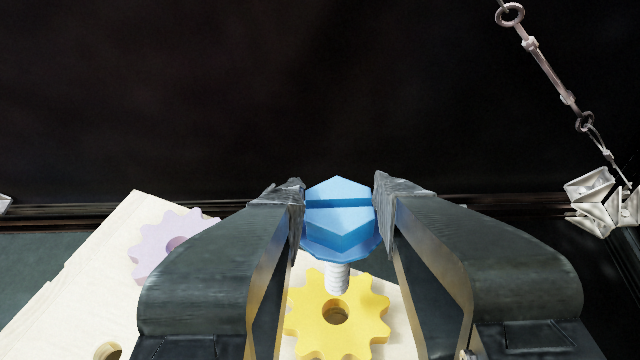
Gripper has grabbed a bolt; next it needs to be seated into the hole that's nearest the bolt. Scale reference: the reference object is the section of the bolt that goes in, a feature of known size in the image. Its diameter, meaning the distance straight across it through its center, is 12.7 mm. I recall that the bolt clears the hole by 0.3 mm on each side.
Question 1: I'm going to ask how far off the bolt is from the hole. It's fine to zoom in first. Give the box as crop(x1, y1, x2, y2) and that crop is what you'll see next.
crop(280, 210, 420, 350)
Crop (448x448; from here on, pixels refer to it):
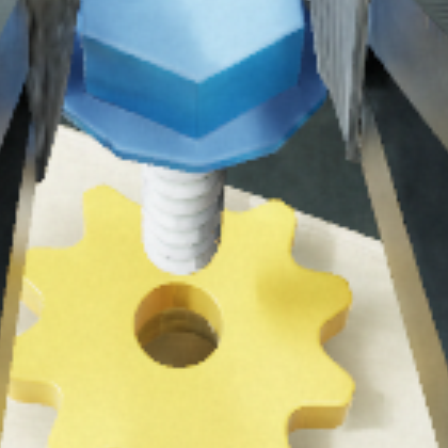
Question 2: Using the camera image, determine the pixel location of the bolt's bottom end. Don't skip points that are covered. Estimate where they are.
[182, 239]
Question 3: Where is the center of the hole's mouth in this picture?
[178, 323]
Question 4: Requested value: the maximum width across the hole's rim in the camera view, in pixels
90
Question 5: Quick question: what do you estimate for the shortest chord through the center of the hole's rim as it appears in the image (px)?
84
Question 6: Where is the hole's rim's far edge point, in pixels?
[180, 281]
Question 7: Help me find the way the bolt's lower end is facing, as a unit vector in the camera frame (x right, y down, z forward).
[0.02, 0.67, 0.74]
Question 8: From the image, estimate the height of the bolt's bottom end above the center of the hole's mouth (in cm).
1.9
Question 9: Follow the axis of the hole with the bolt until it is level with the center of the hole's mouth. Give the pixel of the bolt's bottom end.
[179, 297]
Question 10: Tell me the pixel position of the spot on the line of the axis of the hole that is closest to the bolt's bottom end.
[181, 266]
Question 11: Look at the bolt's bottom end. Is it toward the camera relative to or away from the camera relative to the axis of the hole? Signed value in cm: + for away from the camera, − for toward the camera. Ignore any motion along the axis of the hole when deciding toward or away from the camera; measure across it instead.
0.4
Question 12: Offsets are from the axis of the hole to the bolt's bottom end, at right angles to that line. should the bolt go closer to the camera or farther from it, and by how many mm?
closer to the camera, 4 mm
